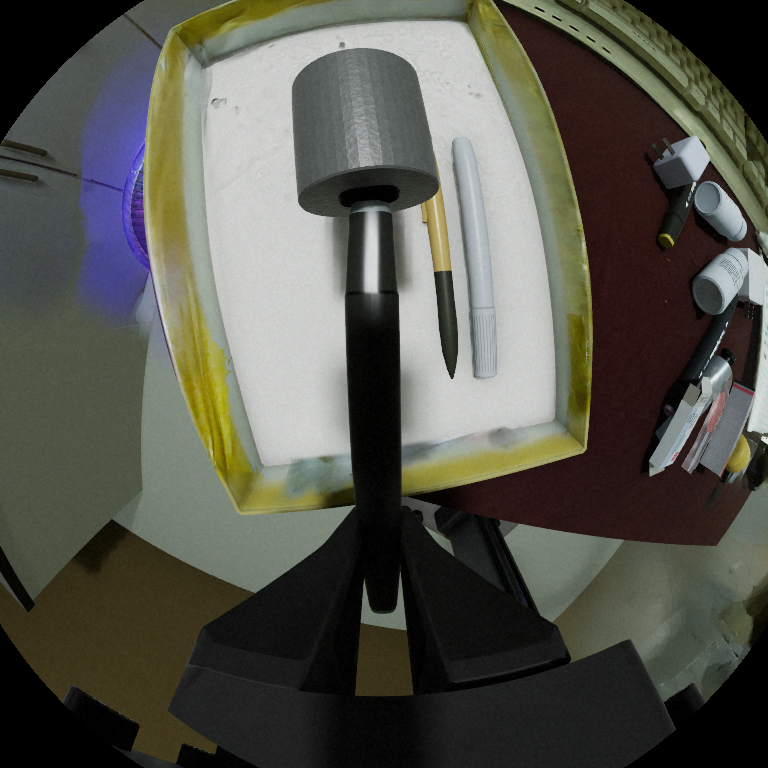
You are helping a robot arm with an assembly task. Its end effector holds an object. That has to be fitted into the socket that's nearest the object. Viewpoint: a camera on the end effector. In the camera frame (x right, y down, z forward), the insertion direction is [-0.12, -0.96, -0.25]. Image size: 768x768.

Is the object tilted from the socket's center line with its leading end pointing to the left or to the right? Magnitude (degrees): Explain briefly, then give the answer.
Leading end at (370, 206)
50 mm back along its center line: (374, 382)
If it were straight, that would be at (391, 380)
The difference has a component of 17.0 px to the left
At about 3.52 px/mm, that's 17.0 / 3.52 = 4.8 mm
Its back end leans asin(4.8 / 50) = 6° that way, so its leading end points to the right
Answer: right, 6°
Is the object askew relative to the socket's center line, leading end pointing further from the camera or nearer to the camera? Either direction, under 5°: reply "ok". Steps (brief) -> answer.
Leading end at (370, 206)
50 mm back along its center line: (374, 382)
If it were straight, that would be at (391, 380)
The difference has a component of 1.0 px nearer to the camera
At about 0.85 px/mm, that's 1.0 / 0.85 = 1.2 mm
Its back end leans asin(1.2 / 50) = 1° that way, so its leading end points further from the camera
Answer: ok
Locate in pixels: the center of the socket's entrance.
(369, 196)
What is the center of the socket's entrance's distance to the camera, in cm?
9.0 cm
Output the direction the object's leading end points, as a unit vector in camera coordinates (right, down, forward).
[-0.02, -0.97, -0.23]
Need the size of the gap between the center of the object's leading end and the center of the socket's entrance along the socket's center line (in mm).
2.3 mm
